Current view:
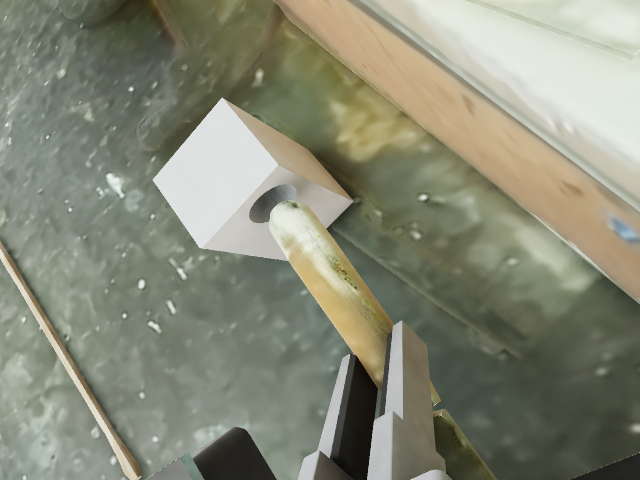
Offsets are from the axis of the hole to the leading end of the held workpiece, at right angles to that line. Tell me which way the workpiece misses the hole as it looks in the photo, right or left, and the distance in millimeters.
Right, 2 millimeters

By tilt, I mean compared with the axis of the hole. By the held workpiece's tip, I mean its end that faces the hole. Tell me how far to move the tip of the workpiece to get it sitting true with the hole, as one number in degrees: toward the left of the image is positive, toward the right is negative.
4°

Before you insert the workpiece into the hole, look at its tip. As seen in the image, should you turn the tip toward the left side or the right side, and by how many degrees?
The left side, 4 degrees

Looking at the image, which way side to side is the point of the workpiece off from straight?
Right

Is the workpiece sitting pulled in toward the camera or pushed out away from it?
Pulled in toward the camera, 2 mm.

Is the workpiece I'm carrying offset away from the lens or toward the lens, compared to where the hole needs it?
It's offset toward the lens.

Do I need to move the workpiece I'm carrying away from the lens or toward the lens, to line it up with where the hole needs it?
I need to move it away from the lens.
